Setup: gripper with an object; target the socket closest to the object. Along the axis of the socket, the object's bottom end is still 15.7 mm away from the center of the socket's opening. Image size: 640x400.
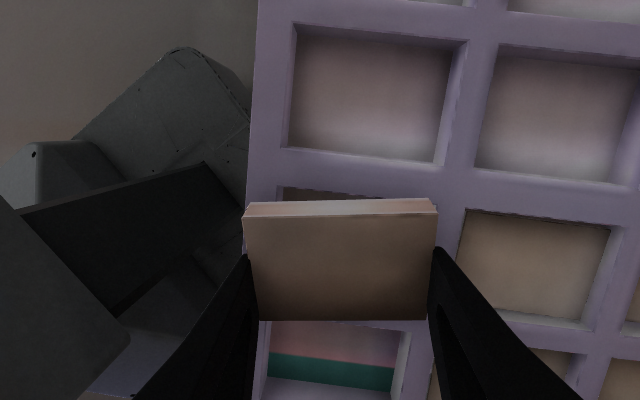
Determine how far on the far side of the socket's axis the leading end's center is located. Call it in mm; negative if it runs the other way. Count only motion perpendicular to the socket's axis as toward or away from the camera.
-5
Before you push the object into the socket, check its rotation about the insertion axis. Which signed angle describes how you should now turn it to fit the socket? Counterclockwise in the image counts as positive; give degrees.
-9°
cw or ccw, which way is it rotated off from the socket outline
ccw
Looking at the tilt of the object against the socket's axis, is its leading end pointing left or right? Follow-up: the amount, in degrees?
Right, 1°
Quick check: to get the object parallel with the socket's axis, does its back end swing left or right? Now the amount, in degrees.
Right, 1°
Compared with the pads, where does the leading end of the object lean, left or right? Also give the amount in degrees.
Right, 1°
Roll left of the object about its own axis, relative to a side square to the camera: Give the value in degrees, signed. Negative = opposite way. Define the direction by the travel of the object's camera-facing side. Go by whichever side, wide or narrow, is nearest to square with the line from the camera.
1
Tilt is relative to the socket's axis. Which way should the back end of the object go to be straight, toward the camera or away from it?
Toward the camera, by 13°.
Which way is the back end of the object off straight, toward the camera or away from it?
Away from the camera, by 13°.
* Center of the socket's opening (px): [349, 250]
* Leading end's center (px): [339, 253]
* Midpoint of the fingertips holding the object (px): [339, 261]
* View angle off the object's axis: 34°
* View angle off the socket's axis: 21°
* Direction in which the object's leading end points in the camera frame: [0.04, -0.43, 0.90]
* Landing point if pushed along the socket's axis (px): [339, 237]
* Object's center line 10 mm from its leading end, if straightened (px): [339, 266]
